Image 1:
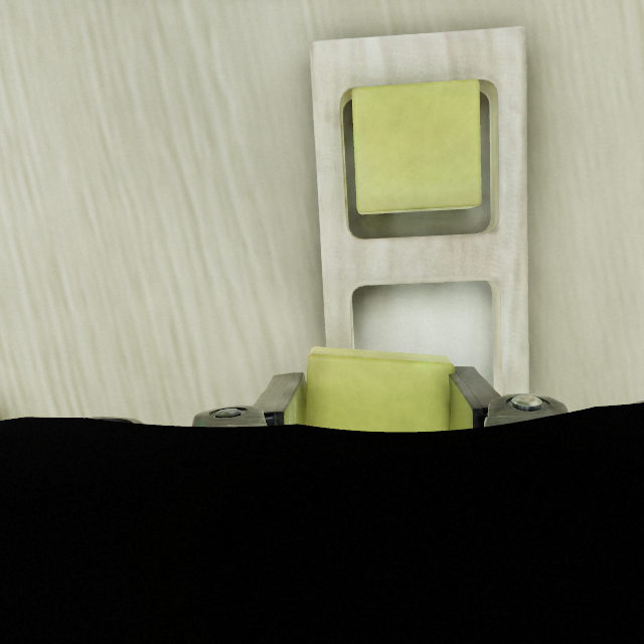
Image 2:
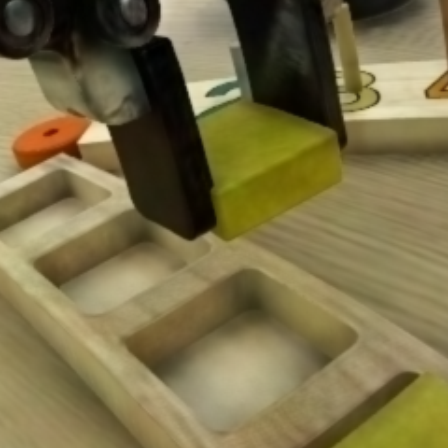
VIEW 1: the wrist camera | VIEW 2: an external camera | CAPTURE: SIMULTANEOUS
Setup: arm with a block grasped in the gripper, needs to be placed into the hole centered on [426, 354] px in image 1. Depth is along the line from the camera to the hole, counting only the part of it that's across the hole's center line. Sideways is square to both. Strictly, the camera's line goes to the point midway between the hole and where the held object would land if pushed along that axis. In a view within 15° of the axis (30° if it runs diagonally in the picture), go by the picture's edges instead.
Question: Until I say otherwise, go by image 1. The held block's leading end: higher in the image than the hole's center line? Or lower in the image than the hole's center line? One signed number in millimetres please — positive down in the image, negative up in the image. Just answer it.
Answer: 10.1
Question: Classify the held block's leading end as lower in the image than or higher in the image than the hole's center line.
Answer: lower
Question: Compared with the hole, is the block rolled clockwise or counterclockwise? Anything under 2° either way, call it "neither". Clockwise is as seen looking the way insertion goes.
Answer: clockwise
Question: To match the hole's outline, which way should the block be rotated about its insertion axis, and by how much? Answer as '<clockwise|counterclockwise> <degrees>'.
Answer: counterclockwise 6
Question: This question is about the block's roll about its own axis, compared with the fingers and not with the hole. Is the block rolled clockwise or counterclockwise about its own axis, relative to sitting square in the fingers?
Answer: clockwise
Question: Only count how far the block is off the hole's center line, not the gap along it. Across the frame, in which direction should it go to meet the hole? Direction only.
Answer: right
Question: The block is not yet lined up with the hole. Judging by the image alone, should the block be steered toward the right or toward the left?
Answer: Toward the right
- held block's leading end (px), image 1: (375, 416)
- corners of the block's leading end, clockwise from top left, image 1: (311, 345), (449, 354), (437, 486), (304, 476)
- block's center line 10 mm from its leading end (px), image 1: (376, 429)
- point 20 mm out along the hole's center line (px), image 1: (433, 370)
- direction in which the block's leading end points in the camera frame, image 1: [0.06, -0.14, 0.99]
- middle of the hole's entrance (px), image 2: (239, 338)
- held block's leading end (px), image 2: (243, 186)
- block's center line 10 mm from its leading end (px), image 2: (234, 141)
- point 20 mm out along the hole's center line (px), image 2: (227, 254)
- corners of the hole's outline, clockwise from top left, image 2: (118, 340), (249, 263), (365, 335), (219, 437)
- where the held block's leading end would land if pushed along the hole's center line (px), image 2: (259, 290)
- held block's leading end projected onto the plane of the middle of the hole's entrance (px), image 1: (374, 390)
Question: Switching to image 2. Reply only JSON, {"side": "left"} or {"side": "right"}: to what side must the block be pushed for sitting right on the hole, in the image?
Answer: {"side": "left"}
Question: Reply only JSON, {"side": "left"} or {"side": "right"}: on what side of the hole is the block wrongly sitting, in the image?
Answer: {"side": "right"}
